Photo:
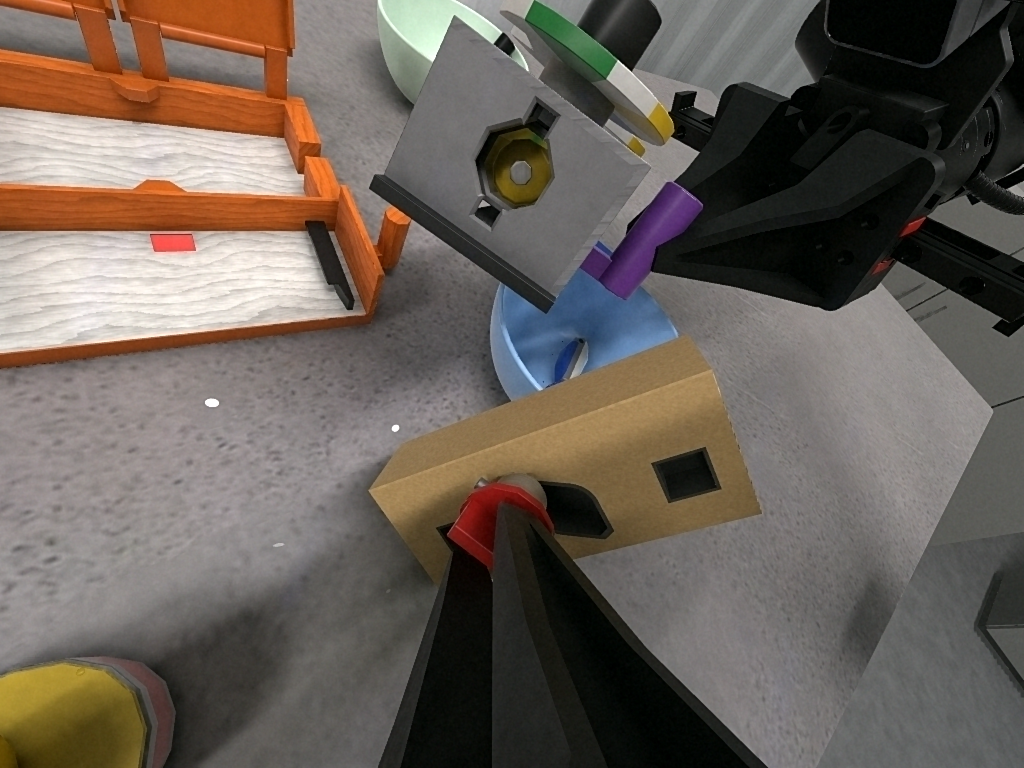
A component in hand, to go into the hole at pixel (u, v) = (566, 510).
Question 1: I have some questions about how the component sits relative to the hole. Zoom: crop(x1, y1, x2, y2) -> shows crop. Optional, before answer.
crop(370, 320, 680, 630)
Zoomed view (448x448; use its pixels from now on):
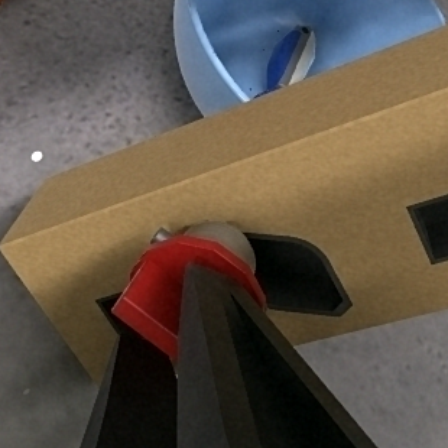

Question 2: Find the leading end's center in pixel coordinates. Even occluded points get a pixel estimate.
[220, 249]

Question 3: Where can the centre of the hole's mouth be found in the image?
[283, 274]

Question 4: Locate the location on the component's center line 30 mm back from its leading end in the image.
[173, 345]

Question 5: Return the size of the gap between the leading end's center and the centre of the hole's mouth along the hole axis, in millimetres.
1.9 mm

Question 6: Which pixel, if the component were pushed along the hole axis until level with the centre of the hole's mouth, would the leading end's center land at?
[221, 244]

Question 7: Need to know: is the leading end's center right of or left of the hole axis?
left

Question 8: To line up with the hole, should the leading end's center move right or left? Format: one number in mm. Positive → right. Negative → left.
14.1

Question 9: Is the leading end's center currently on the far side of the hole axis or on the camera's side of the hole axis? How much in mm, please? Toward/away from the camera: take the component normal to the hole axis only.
camera's side, 5.6 mm

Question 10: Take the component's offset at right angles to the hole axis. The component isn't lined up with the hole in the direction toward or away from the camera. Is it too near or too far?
Too near

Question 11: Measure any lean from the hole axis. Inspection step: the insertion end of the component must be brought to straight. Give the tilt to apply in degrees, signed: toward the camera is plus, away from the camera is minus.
4.6°
